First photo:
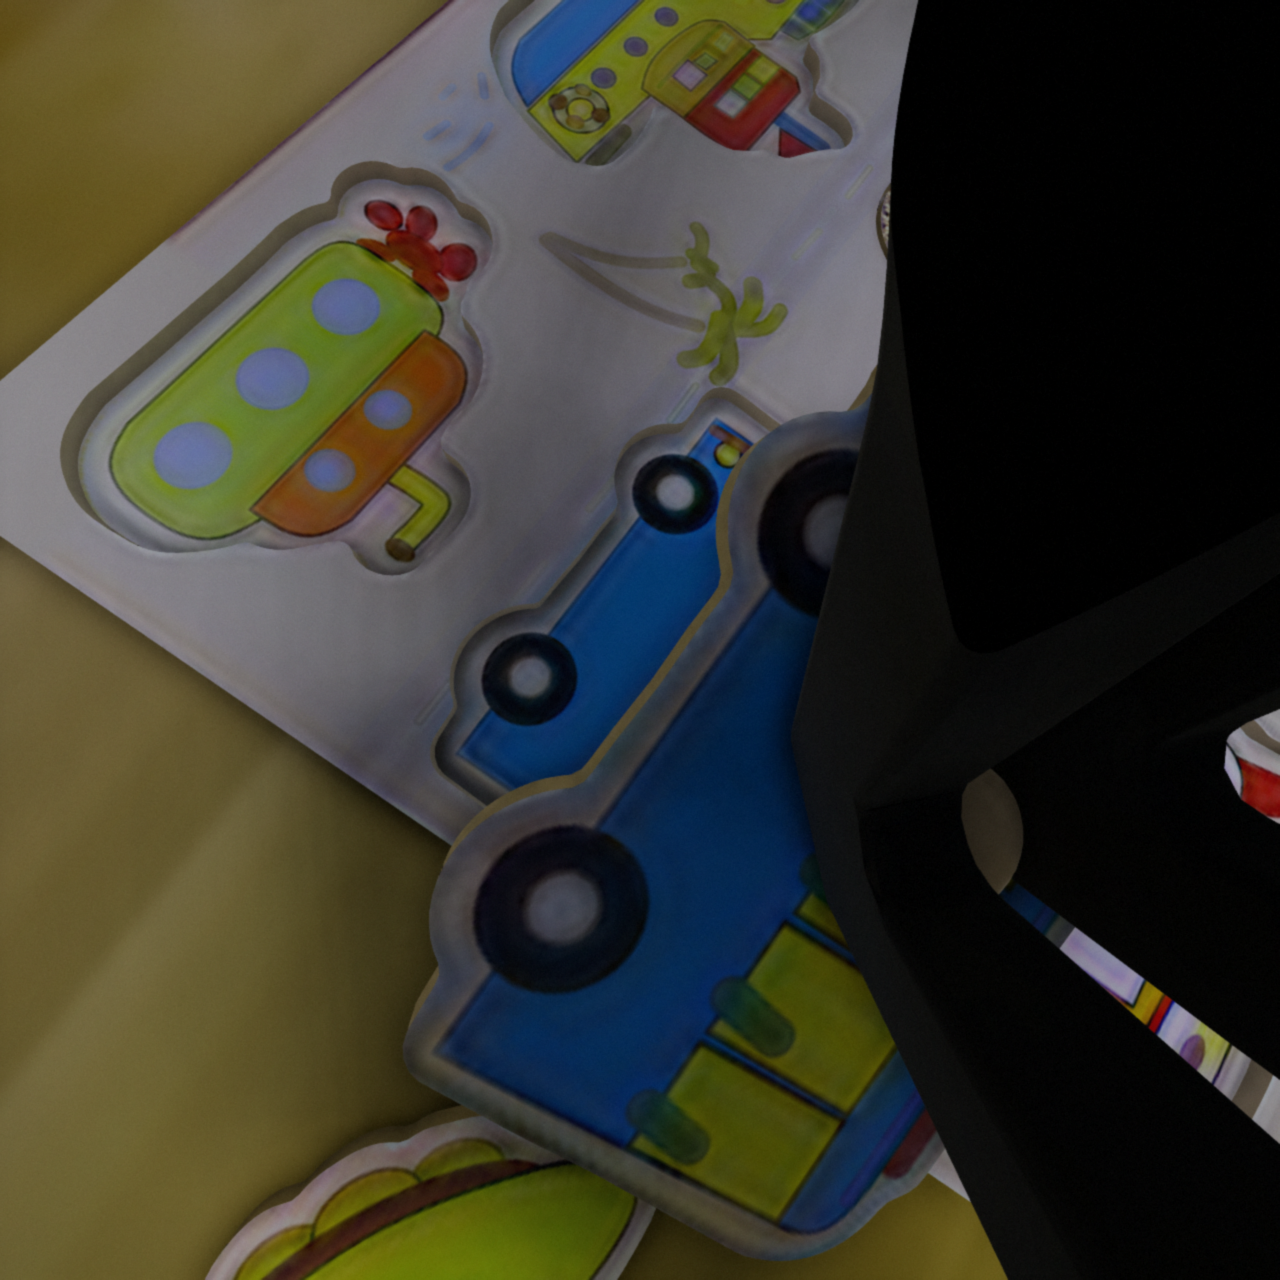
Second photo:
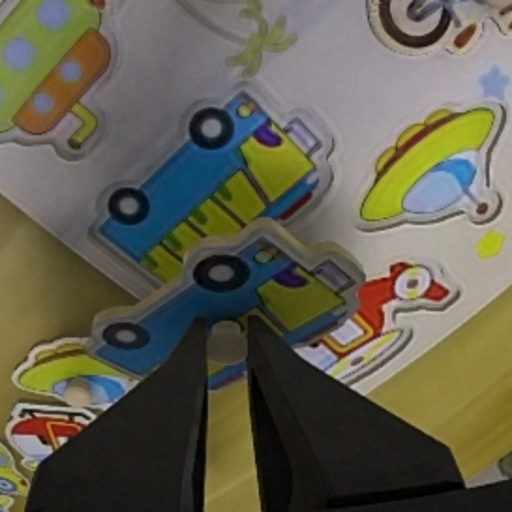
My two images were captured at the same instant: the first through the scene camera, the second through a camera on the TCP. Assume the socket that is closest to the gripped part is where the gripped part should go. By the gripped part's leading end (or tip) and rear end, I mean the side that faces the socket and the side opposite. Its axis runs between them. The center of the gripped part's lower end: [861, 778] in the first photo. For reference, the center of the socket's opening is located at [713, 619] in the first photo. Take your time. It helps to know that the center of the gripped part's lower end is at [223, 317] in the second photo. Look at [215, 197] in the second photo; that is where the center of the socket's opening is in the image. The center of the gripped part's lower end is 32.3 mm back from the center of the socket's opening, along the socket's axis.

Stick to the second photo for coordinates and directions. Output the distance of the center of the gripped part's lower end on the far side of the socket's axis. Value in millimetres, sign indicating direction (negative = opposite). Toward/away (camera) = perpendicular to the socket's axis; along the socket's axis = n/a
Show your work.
The second photo: leading end at [223, 317], socket at [215, 197]
The first photo: leading end at [861, 778], socket at [713, 619]
Let g be the gap along the axis, d the offset away from the second photo's camera, and s the offset to the right in the second photo
s ≈ -1.2 mm
In the second photo it looks 33.1 mm out along the axis: 0.4 g + 0.91 d + 0.01 s = 33.1
In the first photo it looks 0.6 mm out along the axis: 0.32 g - 0.4 d + 0.86 s = 0.6
Solving: g = 32.6 mm, d = 22.0 mm
Final answer: 22.0
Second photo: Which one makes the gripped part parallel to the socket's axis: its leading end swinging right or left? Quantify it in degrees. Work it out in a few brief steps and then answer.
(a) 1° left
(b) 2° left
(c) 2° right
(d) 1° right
Leading end at [223, 317]
10 mm back along its center line: [225, 346]
If it were straight, that would be at [226, 340]
The difference has a component of 1.5 px left
At about 3.79 px/mm, that's 1.5 / 3.79 = 0.4 mm
Its rear end leans asin(0.4 / 10) = 2° that way, so its leading end points right
Final answer: b
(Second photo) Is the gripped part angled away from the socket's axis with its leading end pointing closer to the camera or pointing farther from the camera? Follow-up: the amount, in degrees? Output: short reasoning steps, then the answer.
If it were straight, the gripped part would be seen about 38° from end-on
It's seen about 53° from end-on
Its rear end leans 53 - 38 = 15° farther from the camera, so its leading end points closer to the camera
Final answer: closer, 15°
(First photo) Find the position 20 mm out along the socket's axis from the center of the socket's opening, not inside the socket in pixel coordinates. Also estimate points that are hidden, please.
[756, 582]
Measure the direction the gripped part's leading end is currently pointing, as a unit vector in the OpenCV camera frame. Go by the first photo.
[-0.16, -0.08, 0.98]
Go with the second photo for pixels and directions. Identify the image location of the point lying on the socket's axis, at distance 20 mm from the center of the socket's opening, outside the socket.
[218, 226]
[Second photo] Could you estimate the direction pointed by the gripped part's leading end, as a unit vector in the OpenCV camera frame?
[-0.04, -0.69, 0.73]
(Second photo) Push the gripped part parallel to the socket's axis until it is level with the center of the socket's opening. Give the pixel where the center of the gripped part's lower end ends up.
[217, 258]
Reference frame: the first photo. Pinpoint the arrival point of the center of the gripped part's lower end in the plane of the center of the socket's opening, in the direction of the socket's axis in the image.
[750, 767]
